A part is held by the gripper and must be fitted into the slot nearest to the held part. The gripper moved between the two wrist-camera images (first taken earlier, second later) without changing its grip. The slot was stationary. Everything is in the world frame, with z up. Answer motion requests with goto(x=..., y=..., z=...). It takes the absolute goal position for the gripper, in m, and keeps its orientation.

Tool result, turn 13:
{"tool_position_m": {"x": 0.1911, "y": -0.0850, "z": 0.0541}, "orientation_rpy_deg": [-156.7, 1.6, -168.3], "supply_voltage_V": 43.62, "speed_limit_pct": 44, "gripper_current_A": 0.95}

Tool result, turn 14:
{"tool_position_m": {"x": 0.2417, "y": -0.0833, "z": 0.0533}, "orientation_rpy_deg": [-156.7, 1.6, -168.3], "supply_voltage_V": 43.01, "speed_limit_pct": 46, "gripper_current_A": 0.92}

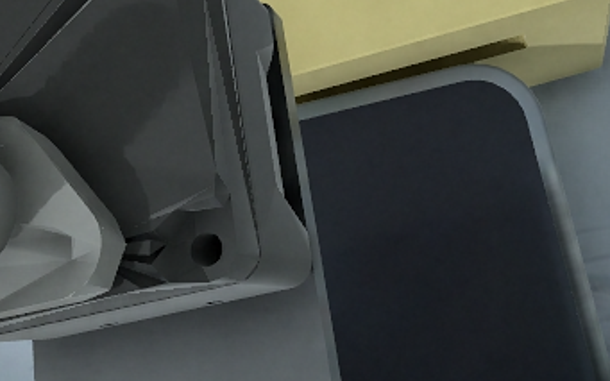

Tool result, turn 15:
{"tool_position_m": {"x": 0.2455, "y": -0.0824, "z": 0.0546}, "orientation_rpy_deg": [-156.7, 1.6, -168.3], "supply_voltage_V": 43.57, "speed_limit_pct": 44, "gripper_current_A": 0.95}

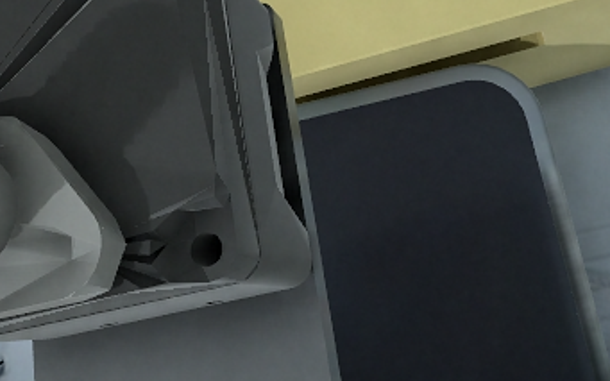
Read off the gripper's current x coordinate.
0.2455 m
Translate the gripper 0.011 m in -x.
goto(x=0.2345, y=-0.0824, z=0.0546)
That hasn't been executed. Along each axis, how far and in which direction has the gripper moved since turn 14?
{"x": 0.0038, "y": 0.0009, "z": 0.0013}
